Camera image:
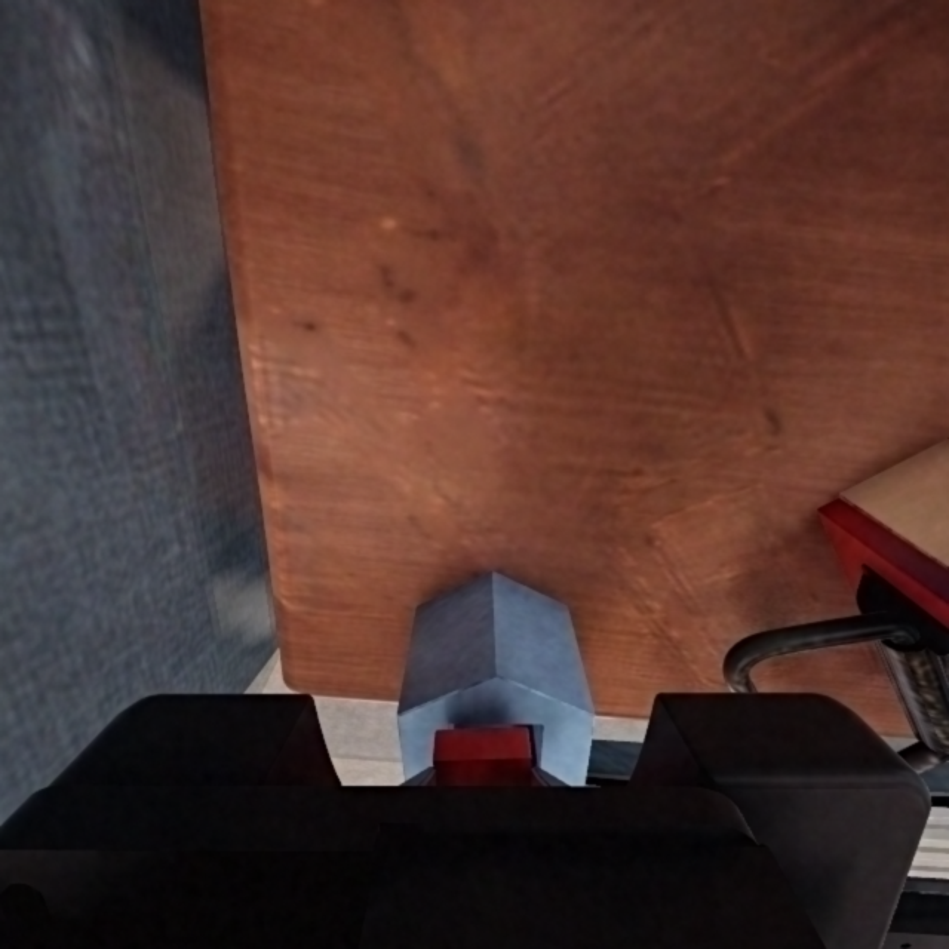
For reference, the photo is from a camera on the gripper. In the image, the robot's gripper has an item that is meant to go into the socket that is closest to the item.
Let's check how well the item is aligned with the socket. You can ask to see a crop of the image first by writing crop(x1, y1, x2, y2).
crop(380, 620, 610, 850)
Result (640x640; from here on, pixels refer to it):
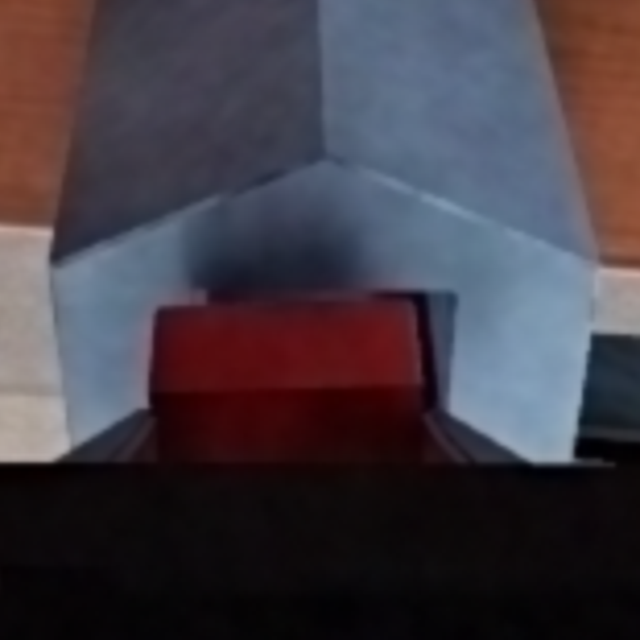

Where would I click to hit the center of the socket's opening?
(322, 373)

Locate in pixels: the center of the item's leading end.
(290, 378)

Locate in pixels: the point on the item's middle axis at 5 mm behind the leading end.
(290, 421)

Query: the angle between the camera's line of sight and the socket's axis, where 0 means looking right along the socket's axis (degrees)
57°

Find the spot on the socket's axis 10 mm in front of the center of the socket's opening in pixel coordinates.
(324, 457)

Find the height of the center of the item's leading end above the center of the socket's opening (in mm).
6 mm

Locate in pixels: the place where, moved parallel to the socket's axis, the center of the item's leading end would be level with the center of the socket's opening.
(289, 330)

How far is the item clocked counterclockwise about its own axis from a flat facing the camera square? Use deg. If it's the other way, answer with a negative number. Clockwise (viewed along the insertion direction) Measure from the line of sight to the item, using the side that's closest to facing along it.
3

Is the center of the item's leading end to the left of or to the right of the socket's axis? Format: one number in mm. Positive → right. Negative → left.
-4

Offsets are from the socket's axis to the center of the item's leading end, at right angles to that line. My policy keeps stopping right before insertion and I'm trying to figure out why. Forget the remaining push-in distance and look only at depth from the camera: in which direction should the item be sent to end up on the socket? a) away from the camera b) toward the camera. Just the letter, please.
a

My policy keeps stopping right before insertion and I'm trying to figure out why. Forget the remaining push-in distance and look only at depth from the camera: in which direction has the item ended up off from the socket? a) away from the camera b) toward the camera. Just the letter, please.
b

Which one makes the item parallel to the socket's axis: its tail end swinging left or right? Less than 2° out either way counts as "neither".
neither

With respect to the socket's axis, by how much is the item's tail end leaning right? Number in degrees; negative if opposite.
0
